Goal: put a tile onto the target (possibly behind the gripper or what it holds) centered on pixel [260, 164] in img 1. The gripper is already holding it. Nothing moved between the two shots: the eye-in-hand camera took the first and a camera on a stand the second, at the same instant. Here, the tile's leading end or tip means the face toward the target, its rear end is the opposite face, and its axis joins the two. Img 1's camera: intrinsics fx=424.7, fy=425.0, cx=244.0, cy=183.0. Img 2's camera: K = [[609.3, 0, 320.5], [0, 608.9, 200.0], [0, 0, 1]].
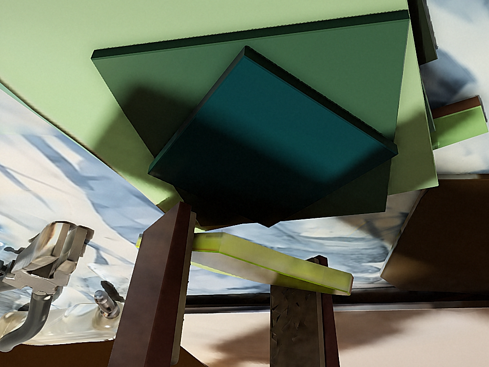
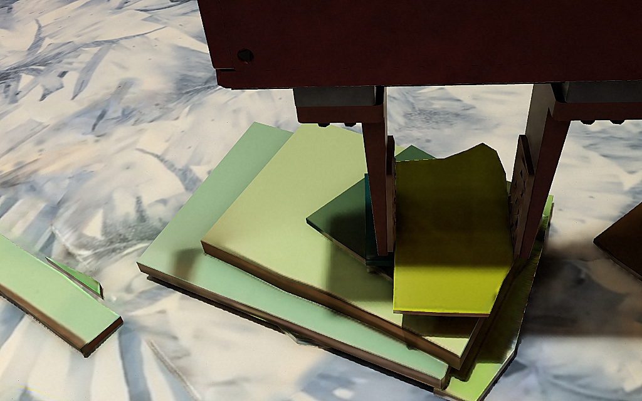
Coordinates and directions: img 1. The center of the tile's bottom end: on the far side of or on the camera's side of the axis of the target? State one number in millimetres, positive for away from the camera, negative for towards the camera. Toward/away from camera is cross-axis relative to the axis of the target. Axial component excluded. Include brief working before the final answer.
Img 1: leading end at (239, 254), target at (260, 164)
Img 2: leading end at (451, 227), target at (420, 213)
Let g be the gap along the axis, d the offset away from img 1's camera, and s the offset to the right in img 1
s ≈ -4.1 mm
In img 1 it looks 28.2 mm out along the axis: 0.8 g + 0.6 d + 0.01 s = 28.2
In img 2 it looks -5.0 mm out along the axis: 0.71 g - 0.57 d + 0.41 s = -5.0
Solving: g = 16.0 mm, d = 25.7 mm
So: 25.7
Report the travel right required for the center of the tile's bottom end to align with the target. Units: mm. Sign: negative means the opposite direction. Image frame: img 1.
4.1
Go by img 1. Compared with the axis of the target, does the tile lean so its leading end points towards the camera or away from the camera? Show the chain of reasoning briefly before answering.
If it were straight, the tile would be seen about 65° from end-on
It's seen about 83° from end-on
Its rear end leans 83 - 65 = 18° away from the camera, so its leading end points towards the camera
So: Towards
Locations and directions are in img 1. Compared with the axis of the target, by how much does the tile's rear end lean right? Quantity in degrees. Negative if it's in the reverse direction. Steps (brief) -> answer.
Leading end at (239, 254)
10 mm back along its center line: (231, 286)
If it were straight, that would be at (237, 285)
The difference has a component of 6.3 px left
At about 3.33 px/mm, that's 6.3 / 3.33 = 1.9 mm
Its rear end leans asin(1.9 / 10) = 11° that way, so its leading end points right
So: -11
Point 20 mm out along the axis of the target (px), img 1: (256, 226)
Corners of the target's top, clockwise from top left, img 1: (244, 55), (401, 155), (269, 229), (136, 172)
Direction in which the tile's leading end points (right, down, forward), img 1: [0.26, -0.93, 0.28]
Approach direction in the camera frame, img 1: [0.07, -0.82, 0.57]
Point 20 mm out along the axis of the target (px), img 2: (420, 179)
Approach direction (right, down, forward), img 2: [0.11, 0.72, 0.68]
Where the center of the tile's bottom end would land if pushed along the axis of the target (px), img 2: (449, 254)
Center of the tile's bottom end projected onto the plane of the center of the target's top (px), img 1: (243, 210)
